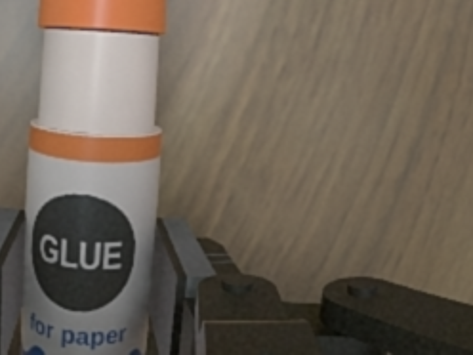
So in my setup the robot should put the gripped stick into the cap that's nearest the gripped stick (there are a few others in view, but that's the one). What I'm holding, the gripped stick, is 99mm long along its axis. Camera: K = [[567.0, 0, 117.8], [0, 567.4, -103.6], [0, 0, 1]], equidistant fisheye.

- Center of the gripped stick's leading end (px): [101, 33]
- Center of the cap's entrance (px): [101, 31]
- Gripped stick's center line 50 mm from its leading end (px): [88, 255]
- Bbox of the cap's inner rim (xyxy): [44, 26, 159, 34]
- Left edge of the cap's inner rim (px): [43, 27]
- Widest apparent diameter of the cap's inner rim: 115 px
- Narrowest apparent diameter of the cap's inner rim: 4 px
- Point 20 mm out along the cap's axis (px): [96, 121]
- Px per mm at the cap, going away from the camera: 0.2
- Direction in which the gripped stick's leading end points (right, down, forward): [0.06, -0.96, 0.27]
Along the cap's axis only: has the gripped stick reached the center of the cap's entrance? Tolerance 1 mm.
Yes
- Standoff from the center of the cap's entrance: 0.6 mm
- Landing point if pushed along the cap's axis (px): [101, 31]
